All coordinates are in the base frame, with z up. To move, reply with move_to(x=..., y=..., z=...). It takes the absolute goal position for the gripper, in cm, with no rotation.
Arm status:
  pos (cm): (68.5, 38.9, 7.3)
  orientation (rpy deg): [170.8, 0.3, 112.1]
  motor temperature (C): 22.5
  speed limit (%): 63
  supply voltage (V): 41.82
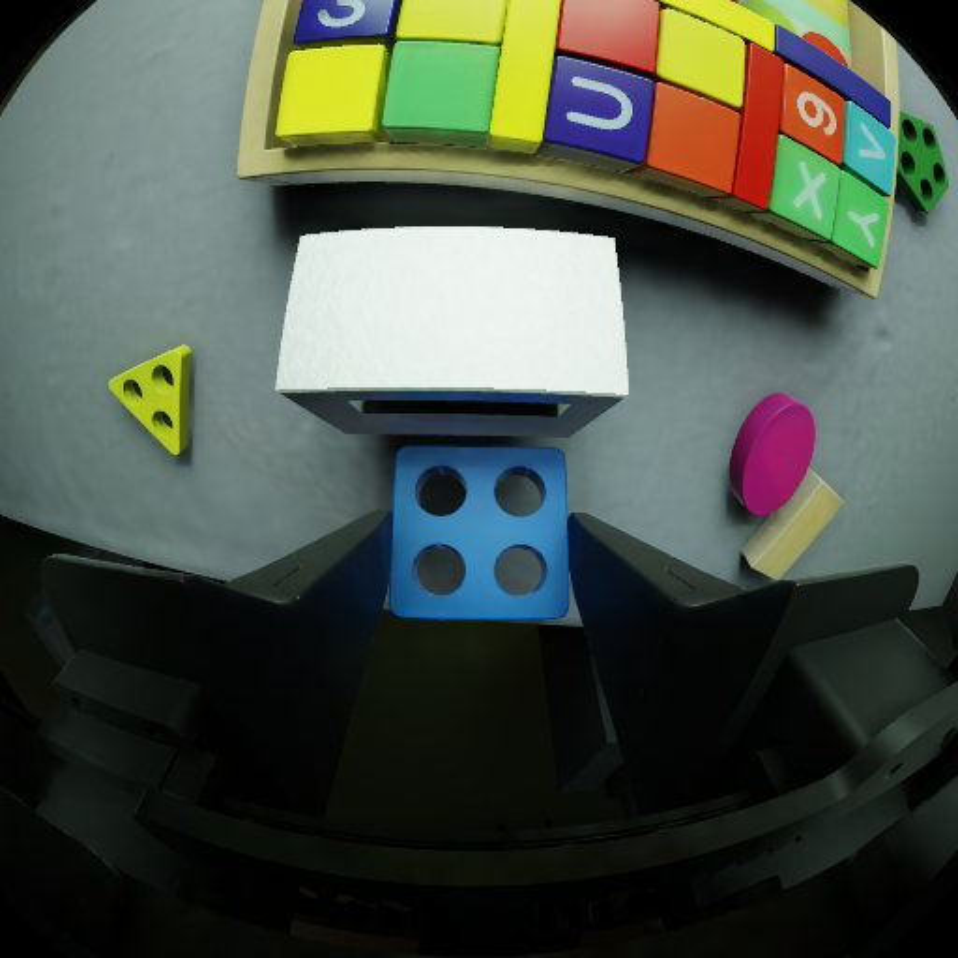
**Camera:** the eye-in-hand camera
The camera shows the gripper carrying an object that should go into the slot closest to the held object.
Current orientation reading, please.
[170.8, 0.3, 112.1]
